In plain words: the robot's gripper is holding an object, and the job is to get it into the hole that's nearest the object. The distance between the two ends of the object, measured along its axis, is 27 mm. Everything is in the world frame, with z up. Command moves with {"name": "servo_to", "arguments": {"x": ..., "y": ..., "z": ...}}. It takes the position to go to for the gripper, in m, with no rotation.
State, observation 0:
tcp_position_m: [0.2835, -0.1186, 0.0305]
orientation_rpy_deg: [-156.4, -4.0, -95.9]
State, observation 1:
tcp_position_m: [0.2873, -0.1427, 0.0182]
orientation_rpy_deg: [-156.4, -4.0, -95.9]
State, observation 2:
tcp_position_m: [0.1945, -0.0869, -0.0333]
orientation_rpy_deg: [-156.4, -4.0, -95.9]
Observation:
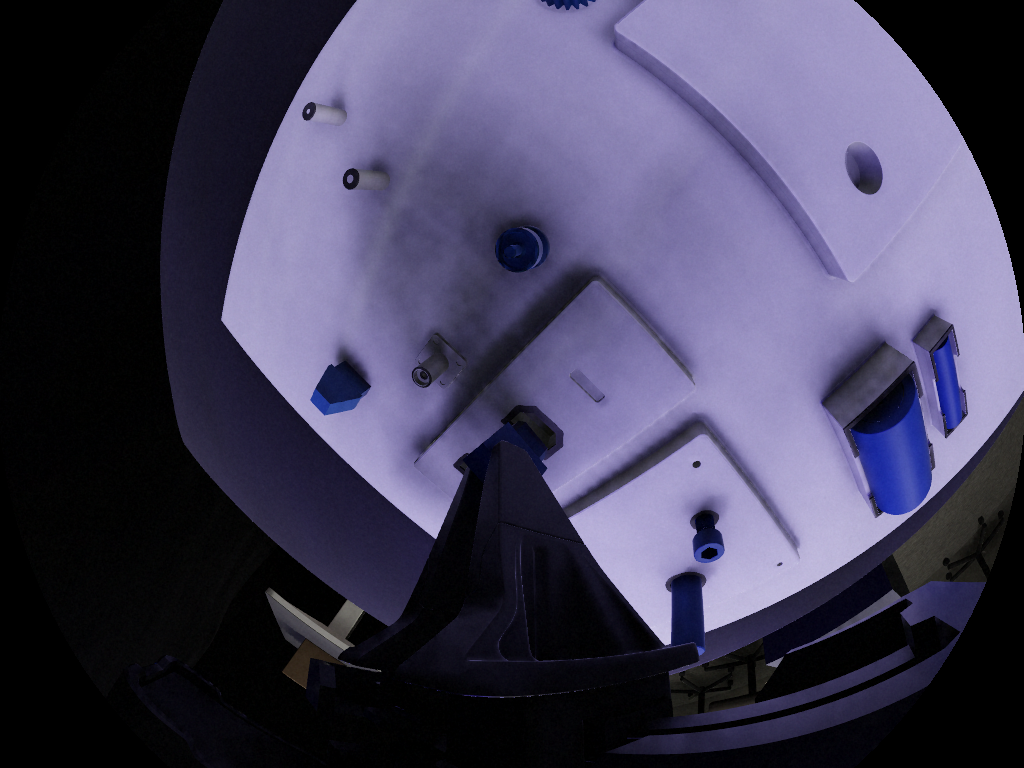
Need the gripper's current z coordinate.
-0.0333

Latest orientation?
[-156.4, -4.0, -95.9]

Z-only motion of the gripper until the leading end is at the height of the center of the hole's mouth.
{"name": "servo_to", "arguments": {"x": 0.1945, "y": -0.0869, "z": -0.0362}}

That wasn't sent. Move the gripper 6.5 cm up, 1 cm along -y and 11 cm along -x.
{"name": "servo_to", "arguments": {"x": 0.0845, "y": -0.0969, "z": 0.0317}}
